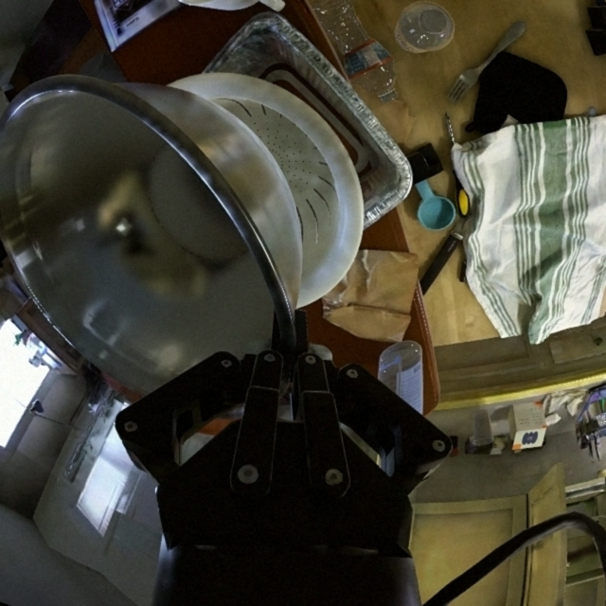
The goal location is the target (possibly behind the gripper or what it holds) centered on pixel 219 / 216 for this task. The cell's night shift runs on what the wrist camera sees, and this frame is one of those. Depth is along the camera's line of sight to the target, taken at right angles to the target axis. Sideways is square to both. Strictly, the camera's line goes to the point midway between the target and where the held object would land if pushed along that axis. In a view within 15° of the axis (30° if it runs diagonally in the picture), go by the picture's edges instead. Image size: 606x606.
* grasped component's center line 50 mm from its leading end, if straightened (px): (173, 230)
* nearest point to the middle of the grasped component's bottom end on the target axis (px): (215, 221)
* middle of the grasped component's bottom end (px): (201, 201)
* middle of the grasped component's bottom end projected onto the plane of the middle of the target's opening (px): (206, 197)
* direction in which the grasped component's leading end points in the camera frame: [0.26, -0.65, 0.72]
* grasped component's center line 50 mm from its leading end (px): (170, 227)
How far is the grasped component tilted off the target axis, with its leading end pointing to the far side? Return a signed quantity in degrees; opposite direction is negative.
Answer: +1
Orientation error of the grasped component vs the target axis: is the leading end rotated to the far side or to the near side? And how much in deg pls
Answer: far side, 1 degree
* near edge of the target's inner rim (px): (316, 130)
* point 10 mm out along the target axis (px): (215, 222)
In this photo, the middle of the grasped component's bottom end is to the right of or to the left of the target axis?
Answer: left
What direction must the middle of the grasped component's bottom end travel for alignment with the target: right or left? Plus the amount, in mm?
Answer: right, 22 mm
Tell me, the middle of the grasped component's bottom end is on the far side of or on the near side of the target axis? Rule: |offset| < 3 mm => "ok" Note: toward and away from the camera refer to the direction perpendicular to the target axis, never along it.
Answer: near side
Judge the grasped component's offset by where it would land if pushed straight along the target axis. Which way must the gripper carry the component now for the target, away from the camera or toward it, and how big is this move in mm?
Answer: Away from the camera, 6 mm.
